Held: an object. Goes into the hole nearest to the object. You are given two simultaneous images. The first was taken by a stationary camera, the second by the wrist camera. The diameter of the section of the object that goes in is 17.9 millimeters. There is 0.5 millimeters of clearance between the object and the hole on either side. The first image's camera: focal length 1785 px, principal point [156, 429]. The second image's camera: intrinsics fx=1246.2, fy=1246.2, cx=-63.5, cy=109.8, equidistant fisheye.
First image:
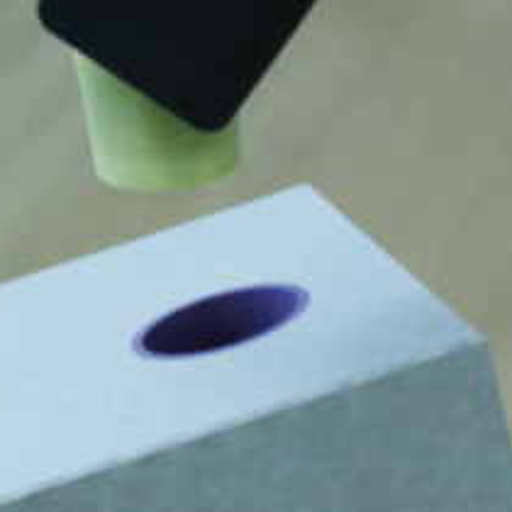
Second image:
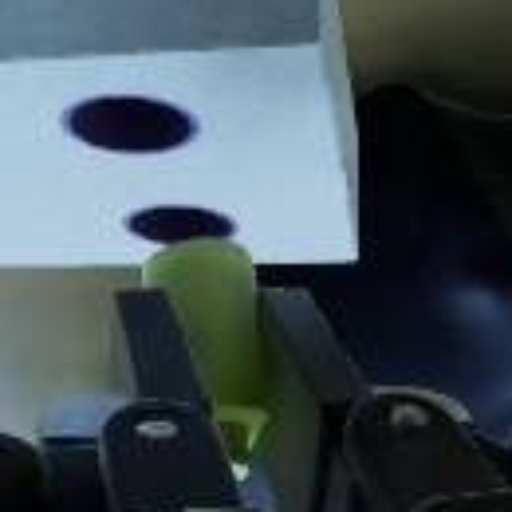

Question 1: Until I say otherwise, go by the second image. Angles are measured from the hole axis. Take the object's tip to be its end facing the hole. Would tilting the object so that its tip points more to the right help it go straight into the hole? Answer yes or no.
yes
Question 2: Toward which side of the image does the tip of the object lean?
Left
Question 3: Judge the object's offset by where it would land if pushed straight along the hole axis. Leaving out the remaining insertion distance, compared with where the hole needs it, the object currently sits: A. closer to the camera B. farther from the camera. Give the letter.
A
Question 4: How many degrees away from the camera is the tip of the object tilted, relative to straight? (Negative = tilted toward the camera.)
10.2°
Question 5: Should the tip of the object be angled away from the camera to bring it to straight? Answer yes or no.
no
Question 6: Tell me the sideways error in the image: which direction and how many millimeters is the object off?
Right, 11 mm
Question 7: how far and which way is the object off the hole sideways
11 mm right
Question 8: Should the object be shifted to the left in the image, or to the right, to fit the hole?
It should be shifted to the left.
